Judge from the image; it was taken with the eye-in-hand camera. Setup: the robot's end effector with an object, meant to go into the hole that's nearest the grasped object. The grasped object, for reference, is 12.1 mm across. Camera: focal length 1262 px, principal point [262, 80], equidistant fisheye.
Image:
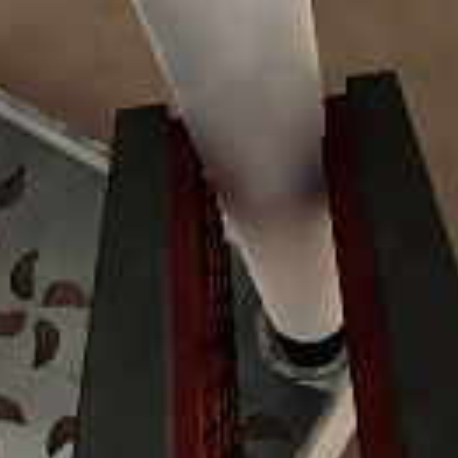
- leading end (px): [308, 302]
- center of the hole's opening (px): [306, 327]
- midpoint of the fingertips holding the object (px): [272, 197]
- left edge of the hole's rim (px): [266, 328]
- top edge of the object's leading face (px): [307, 262]
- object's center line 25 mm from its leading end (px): [296, 261]
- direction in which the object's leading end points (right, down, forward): [0.09, 0.38, 0.92]
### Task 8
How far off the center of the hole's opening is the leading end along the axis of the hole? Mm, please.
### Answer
Unclear when looking along the axis: roughly 0 to 20 mm. A side view would settle it.
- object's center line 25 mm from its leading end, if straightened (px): [266, 276]
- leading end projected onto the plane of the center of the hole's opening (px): [312, 305]
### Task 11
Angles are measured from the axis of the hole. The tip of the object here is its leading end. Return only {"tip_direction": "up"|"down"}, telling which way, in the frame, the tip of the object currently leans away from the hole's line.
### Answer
{"tip_direction": "down"}
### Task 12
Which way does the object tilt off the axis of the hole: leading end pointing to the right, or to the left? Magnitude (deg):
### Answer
left, 9°
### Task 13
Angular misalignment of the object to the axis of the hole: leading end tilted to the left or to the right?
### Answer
left
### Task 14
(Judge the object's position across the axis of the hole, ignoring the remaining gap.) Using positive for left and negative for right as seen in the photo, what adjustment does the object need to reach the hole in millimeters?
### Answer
+0.9 mm
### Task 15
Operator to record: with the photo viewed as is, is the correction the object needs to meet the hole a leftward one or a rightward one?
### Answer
Leftward
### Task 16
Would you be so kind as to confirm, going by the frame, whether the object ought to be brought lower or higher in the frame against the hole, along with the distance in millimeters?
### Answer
Lower, 3.4 mm
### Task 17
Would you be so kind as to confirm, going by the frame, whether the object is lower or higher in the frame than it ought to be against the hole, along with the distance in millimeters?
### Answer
Higher, 3.4 mm
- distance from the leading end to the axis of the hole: 3.5 mm
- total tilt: 10°
